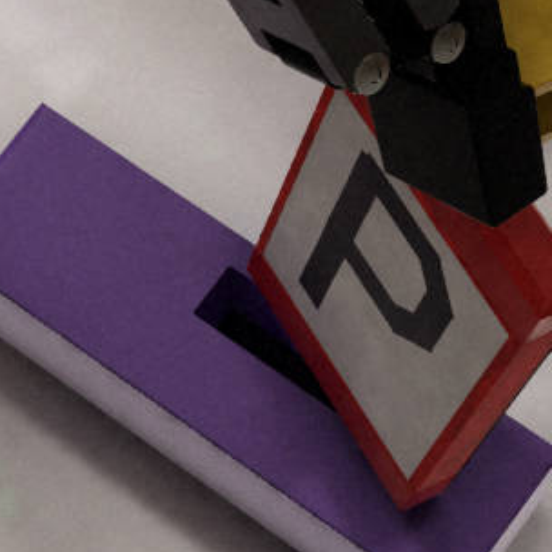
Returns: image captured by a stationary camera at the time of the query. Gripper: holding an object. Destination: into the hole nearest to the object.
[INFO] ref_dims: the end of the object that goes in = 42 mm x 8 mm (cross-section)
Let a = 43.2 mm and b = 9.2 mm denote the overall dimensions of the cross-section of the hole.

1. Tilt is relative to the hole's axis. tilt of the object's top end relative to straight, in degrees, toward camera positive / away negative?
-9°

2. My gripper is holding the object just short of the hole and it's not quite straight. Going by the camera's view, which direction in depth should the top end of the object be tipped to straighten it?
Toward the camera

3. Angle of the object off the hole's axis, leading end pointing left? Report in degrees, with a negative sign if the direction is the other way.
10

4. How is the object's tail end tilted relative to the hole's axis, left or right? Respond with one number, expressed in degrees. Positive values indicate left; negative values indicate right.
-10

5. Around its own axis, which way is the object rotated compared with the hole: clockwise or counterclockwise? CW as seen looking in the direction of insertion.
Clockwise

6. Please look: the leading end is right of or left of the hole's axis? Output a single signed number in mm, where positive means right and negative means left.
1.6

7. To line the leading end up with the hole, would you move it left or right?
Left

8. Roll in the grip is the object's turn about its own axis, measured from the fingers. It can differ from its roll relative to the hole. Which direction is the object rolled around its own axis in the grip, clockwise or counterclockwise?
Clockwise

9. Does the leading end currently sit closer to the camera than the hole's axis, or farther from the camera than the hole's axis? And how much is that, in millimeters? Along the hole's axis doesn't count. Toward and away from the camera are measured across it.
Closer, 1.6 mm
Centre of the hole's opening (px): x=332, y=372
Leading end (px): x=343, y=378
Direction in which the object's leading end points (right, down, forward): [-0.04, 0.44, 0.90]
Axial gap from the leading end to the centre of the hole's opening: 3.4 mm
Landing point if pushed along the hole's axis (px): x=343, y=384
